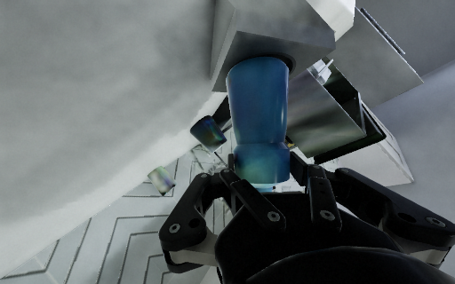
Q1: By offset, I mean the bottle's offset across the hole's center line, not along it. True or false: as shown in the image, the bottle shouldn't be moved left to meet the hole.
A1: True
